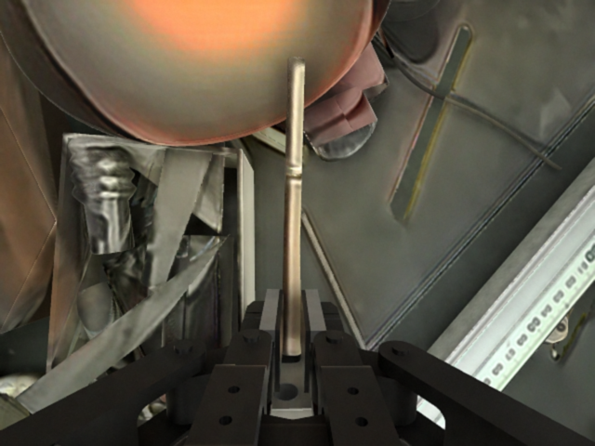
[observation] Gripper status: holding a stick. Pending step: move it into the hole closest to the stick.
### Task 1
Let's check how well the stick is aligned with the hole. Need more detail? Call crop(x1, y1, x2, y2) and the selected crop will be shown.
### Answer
crop(250, 270, 350, 370)
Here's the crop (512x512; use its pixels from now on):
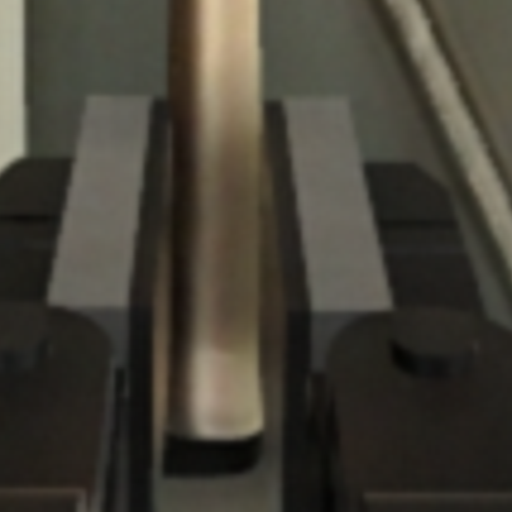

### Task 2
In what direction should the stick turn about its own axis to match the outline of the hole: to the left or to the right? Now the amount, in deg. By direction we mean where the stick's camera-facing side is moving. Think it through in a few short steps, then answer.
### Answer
Across its leading end, its midline runs from (160, 423) to (265, 423)
Matched to the hole, that would run from (160, 423) to (265, 424)
So it's rolled about 1° to the right
Final answer: 1° left

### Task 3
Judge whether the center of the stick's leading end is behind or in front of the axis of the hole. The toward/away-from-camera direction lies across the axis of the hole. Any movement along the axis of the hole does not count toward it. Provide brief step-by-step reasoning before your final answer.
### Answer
Leading end at (212, 423), hole at (189, 442)
Gap along the axis ≈ 3.2 mm
Pushed straight in, it lands at (213, 457)
Its miss has a component of 15.0 px toward the viewer
Scale that way ≈ 7.62 px/mm
Offset = 15.0 / 7.62 = 2.0 mm
Final answer: In front

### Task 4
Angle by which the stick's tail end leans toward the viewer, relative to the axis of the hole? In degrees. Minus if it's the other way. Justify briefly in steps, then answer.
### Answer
Leading end at (212, 423)
30 mm back along its center line: (218, 82)
If it were straight, that would be at (208, 89)
The difference has a component of 7.3 px away from the viewer
At about 5.79 px/mm, that's 7.3 / 5.79 = 1.3 mm
Its tail end leans asin(1.3 / 30) = 2° that way, so its leading end points toward the viewer
Final answer: -2

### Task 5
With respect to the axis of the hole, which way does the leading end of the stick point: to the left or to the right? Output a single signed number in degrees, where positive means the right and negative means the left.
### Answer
-1

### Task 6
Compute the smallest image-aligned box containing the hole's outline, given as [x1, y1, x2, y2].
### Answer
[116, 408, 262, 477]

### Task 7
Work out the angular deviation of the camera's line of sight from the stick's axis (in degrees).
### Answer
57

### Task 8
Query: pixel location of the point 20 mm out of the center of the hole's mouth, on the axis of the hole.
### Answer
(185, 228)

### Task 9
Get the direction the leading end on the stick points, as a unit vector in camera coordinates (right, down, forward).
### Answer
[-0.02, 0.97, 0.24]
